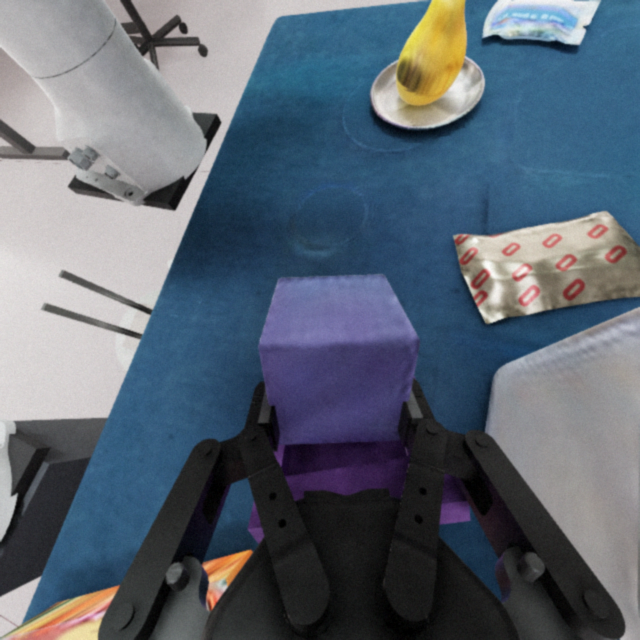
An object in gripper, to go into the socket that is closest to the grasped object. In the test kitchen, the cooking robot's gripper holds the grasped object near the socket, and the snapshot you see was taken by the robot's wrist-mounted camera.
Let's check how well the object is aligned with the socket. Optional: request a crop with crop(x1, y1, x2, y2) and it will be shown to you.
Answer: crop(230, 240, 530, 540)
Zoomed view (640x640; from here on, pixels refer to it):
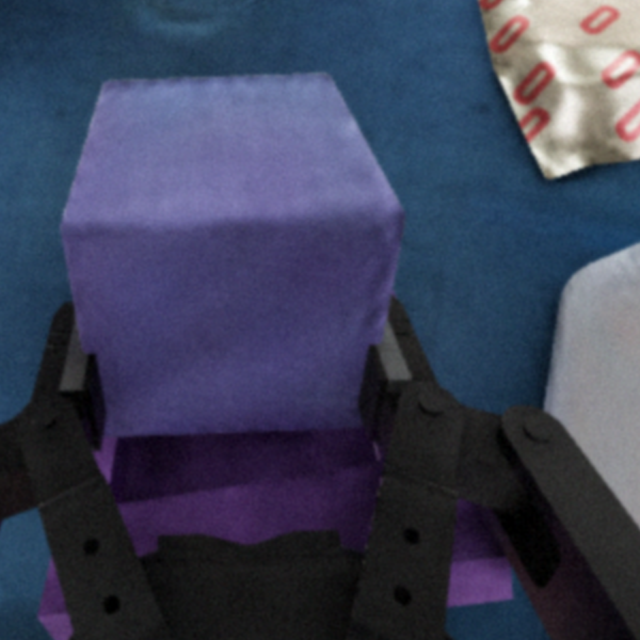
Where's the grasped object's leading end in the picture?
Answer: [222, 329]
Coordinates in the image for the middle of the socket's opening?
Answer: [233, 373]
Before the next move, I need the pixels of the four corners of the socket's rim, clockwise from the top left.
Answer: [136, 314], [326, 275], [381, 463], [105, 506]
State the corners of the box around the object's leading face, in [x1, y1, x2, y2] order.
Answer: [96, 251, 364, 440]
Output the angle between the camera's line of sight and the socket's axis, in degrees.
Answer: 45
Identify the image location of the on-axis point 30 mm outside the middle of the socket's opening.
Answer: [207, 300]
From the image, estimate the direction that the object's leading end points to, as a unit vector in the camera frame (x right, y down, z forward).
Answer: [0.03, 0.85, 0.53]
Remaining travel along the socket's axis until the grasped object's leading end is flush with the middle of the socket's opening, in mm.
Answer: 13.5 mm
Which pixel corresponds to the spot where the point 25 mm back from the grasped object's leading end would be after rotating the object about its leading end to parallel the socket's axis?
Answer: [201, 266]
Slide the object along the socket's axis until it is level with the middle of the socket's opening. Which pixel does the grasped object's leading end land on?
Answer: [233, 360]
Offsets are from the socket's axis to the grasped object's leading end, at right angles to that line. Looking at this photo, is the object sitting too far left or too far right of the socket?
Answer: It's sitting too far right.
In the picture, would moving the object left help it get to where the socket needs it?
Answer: Yes
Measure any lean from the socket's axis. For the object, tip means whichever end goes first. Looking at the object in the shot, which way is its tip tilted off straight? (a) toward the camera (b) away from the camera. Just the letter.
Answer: b
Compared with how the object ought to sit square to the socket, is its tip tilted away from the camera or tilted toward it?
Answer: Away from the camera
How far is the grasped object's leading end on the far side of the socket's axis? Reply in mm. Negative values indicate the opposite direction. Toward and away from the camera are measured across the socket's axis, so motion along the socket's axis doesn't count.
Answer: +5.0
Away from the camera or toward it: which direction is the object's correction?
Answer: Toward the camera.
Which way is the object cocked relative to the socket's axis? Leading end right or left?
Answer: Left
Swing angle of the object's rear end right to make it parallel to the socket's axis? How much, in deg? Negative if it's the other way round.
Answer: -13
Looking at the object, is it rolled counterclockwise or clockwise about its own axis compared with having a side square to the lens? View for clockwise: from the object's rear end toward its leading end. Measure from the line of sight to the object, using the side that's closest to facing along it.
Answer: Counterclockwise
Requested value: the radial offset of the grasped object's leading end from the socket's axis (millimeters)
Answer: 5.2
